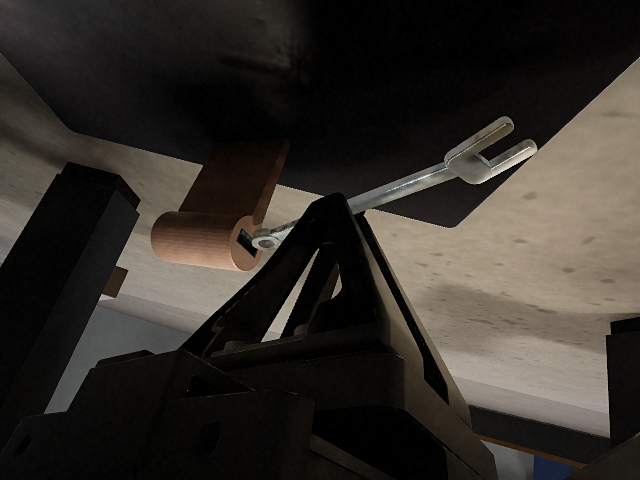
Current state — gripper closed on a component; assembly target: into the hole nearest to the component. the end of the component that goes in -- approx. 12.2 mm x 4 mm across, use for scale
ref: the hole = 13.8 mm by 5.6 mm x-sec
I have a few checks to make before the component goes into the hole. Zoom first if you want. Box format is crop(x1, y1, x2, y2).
crop(220, 210, 320, 310)
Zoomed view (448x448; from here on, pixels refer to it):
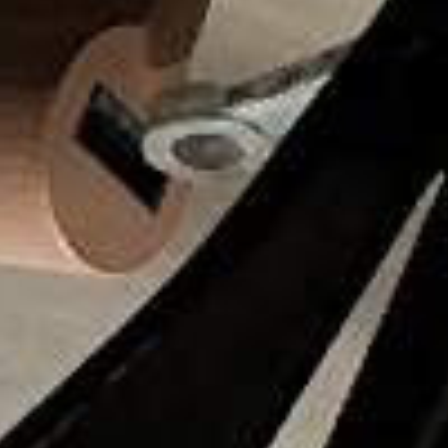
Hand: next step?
Swing the component's rear end 20° down in the image and 6° farther from the camera, pivoting on its leading end. Twist it 4° clockwise, as seen from its rear end. Then push it straight in.
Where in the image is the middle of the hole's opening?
(127, 149)
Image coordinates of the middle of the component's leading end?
(160, 152)
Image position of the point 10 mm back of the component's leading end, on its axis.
(239, 122)
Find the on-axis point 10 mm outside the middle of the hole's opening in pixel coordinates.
(212, 157)
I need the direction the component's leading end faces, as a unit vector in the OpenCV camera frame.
[-0.83, 0.29, 0.48]
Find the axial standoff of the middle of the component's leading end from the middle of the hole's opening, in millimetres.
4.0
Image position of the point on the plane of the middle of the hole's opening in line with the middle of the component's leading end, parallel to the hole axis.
(127, 149)
